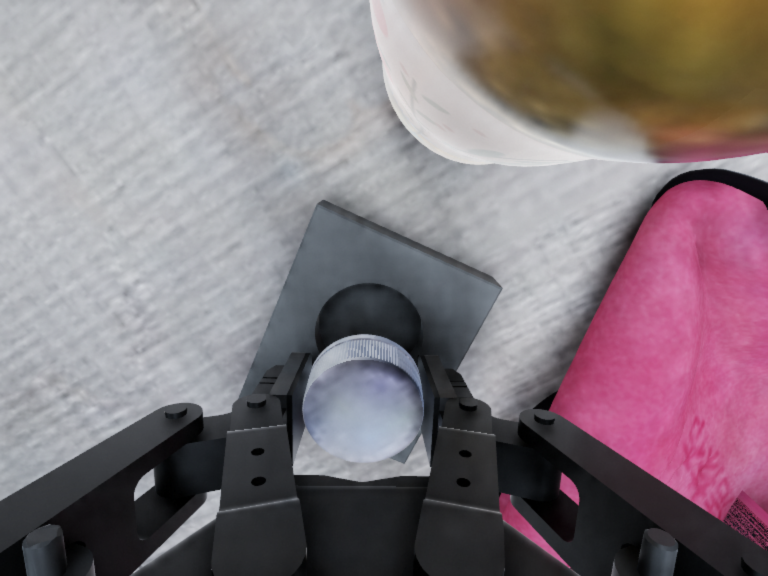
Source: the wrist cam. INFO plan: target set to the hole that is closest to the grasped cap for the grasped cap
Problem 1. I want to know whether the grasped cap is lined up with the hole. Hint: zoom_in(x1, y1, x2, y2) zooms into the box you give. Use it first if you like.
zoom_in(190, 230, 470, 510)
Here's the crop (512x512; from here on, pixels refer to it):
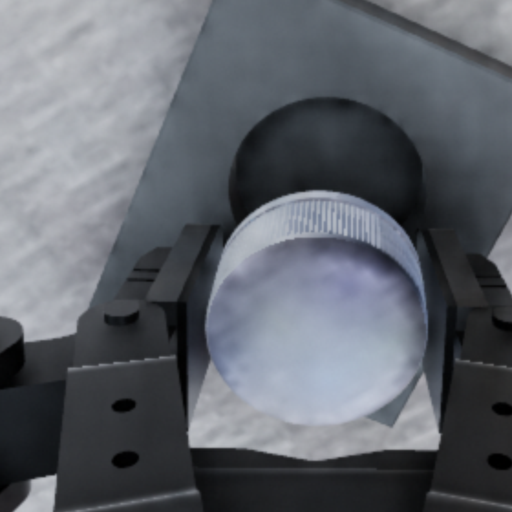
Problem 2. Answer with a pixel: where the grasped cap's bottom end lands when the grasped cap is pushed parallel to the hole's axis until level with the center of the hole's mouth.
(322, 254)
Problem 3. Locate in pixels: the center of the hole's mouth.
(327, 192)
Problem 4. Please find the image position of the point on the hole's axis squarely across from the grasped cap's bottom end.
(325, 217)
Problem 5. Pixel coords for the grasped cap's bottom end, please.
(320, 283)
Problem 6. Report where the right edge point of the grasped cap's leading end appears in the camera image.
(420, 291)
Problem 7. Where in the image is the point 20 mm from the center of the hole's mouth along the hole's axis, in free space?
(323, 235)
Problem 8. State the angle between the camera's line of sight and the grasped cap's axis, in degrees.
30°
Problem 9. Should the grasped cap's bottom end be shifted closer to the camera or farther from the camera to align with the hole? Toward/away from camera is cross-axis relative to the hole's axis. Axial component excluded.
closer
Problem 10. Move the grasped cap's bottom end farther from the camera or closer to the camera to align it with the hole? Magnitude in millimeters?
closer, 14.2 mm
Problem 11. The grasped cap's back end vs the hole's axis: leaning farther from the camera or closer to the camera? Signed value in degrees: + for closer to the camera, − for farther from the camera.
-1
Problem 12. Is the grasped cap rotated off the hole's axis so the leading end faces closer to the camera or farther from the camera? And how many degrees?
closer, 1°
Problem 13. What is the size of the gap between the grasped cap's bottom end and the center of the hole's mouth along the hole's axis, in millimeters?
12.3 mm
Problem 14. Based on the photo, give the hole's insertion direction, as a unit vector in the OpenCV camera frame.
[0.00, -0.29, 0.96]
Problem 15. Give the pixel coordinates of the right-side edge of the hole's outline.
(425, 201)
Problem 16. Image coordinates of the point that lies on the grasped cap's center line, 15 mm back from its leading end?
(317, 327)
